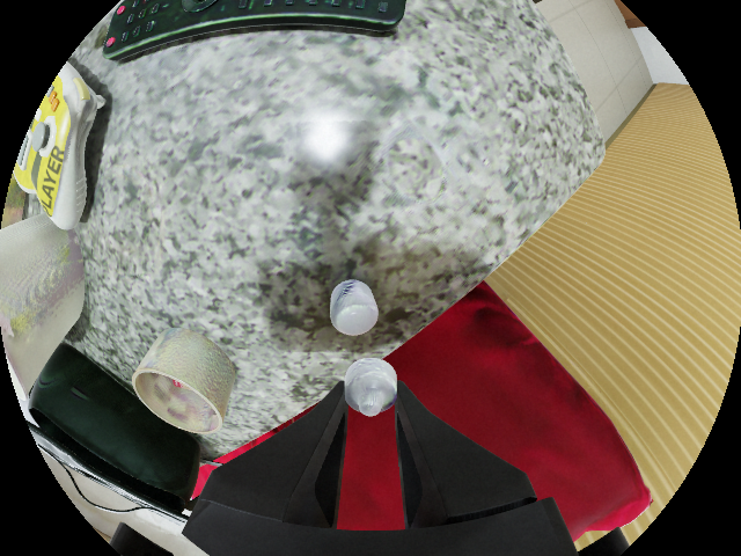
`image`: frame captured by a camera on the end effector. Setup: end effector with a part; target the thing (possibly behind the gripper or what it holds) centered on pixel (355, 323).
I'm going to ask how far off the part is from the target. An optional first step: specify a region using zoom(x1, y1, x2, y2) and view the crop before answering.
zoom(240, 280, 430, 470)
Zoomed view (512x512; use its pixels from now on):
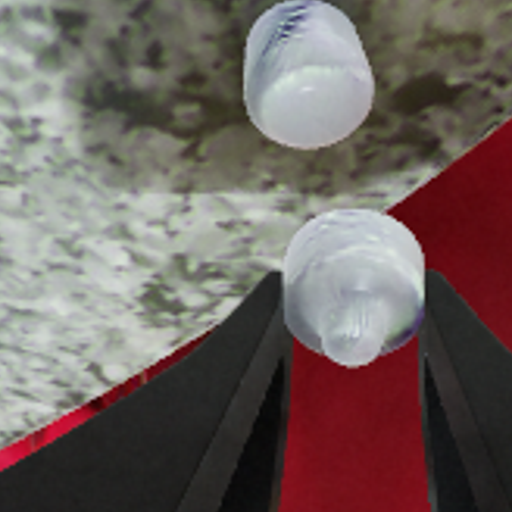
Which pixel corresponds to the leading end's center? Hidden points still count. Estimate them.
(354, 261)
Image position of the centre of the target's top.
(313, 117)
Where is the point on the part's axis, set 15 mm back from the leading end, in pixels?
(352, 322)
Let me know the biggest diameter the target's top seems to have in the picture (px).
78
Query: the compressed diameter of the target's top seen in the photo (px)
62
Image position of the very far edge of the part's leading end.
(361, 311)
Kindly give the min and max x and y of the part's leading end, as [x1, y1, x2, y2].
[285, 206, 422, 310]
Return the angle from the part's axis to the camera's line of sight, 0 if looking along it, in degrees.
39
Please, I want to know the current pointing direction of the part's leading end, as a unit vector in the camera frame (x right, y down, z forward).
[0.02, -0.28, 0.96]
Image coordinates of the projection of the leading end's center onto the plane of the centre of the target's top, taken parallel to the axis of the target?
(325, 108)
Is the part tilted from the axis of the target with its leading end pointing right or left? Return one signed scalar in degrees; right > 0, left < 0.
8
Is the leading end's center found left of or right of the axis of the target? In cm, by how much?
0.28 cm right
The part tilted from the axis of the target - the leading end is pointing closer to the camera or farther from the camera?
farther
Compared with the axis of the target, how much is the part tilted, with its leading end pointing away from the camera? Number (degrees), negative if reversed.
12
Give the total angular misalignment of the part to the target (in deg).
14
